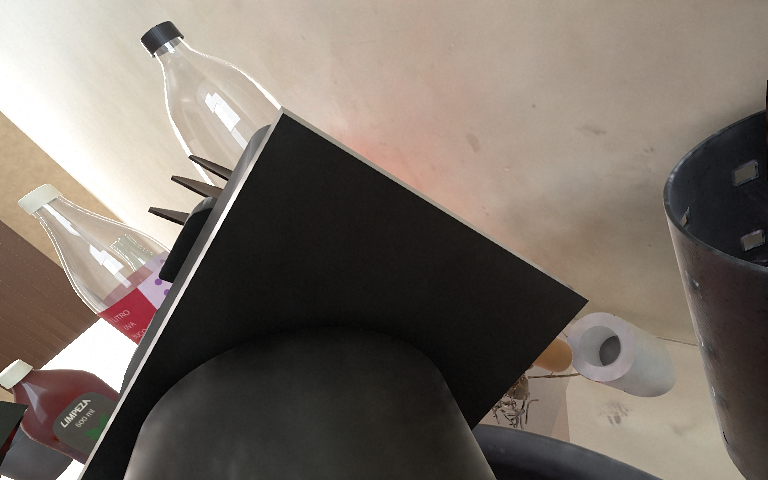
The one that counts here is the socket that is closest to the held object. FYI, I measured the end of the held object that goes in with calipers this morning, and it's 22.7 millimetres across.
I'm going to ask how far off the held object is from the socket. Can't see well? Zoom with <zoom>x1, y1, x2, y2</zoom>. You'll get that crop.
<zoom>520, 260, 670, 410</zoom>
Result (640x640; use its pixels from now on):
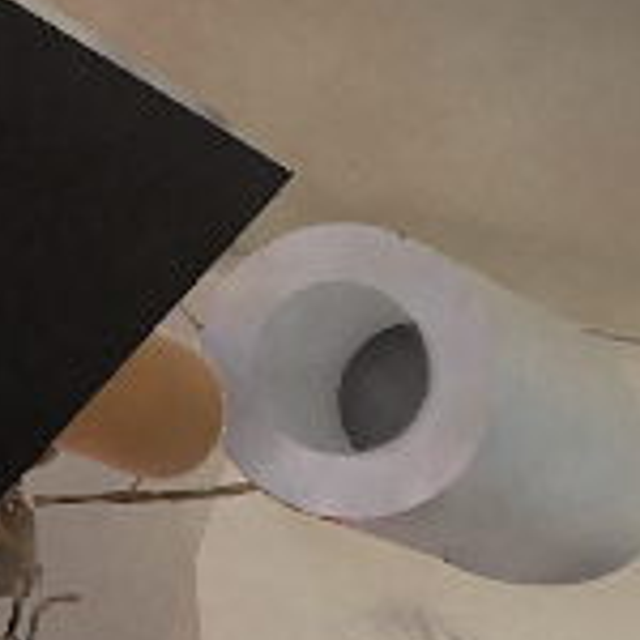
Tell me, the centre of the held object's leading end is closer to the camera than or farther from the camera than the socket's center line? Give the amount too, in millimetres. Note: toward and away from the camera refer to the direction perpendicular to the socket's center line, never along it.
farther, 13.3 mm
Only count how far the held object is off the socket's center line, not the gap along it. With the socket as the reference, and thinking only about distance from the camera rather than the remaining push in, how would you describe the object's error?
Further from the camera than the target
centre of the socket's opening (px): (336,366)
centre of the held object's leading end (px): (166,412)
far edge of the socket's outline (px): (255,336)
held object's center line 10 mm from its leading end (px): (127,394)
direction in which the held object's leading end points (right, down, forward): [0.80, 0.40, 0.45]
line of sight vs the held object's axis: 34 degrees
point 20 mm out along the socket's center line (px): (266,336)
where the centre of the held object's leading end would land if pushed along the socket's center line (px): (221,432)
